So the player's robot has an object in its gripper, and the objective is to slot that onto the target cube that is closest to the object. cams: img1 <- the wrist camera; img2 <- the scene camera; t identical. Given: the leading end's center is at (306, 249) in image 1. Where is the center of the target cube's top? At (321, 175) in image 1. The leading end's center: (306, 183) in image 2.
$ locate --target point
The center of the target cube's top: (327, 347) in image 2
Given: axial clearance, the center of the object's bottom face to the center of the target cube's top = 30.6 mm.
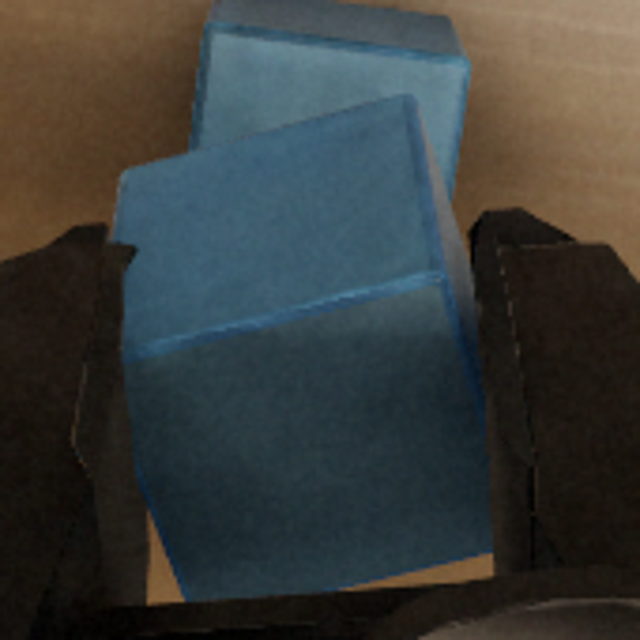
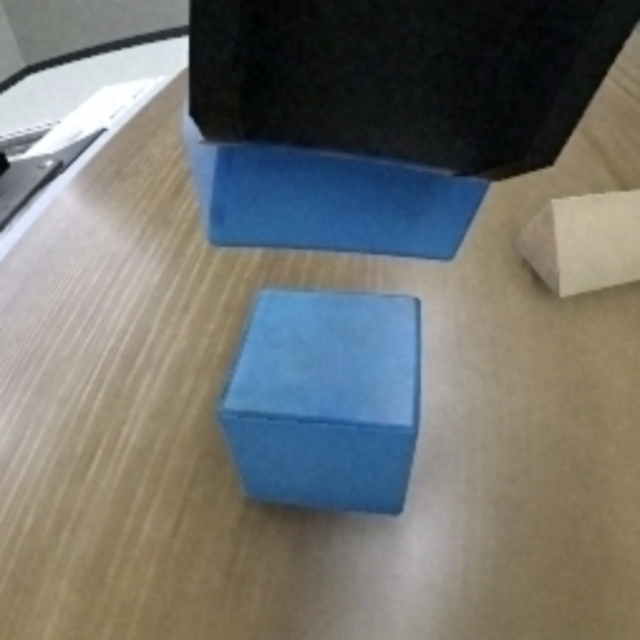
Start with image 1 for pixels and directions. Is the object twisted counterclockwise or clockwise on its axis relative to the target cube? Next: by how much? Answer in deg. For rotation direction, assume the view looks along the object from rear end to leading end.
23 degrees counterclockwise
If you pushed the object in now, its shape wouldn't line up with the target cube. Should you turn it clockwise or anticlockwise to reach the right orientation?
Turn it clockwise.
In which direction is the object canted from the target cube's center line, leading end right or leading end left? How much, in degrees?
1 degree left
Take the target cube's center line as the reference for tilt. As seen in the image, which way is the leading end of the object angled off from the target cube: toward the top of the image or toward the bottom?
top
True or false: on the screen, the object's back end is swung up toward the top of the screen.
False
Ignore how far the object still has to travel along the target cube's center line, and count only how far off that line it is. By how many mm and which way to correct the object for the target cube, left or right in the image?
2 mm right
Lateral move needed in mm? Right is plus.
2 mm
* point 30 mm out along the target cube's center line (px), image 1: (323, 250)
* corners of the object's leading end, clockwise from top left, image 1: (113, 165), (417, 86), (491, 330), (203, 402)
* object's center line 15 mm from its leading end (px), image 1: (308, 351)
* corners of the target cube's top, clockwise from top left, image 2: (255, 285), (422, 291), (420, 432), (212, 415)
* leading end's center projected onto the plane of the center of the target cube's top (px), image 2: (325, 354)
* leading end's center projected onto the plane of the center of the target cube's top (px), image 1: (307, 173)
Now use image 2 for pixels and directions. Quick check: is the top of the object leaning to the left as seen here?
No.
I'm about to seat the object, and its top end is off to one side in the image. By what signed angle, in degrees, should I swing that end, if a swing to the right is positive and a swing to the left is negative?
-19°
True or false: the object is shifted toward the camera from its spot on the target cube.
True
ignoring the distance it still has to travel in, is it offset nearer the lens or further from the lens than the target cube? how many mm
nearer the lens, 2 mm
